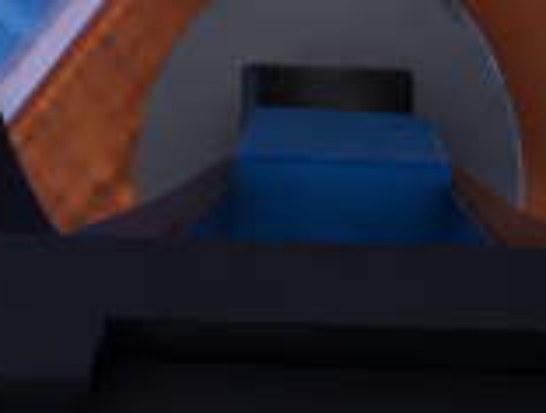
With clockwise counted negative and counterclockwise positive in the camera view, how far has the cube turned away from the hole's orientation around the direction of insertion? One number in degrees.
-2°

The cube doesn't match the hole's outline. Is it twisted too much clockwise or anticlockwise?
clockwise

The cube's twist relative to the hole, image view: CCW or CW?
CW

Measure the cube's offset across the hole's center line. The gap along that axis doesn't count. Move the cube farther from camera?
No

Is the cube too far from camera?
Yes

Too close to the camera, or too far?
Too far.

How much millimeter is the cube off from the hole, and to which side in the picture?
4.2 mm to the right
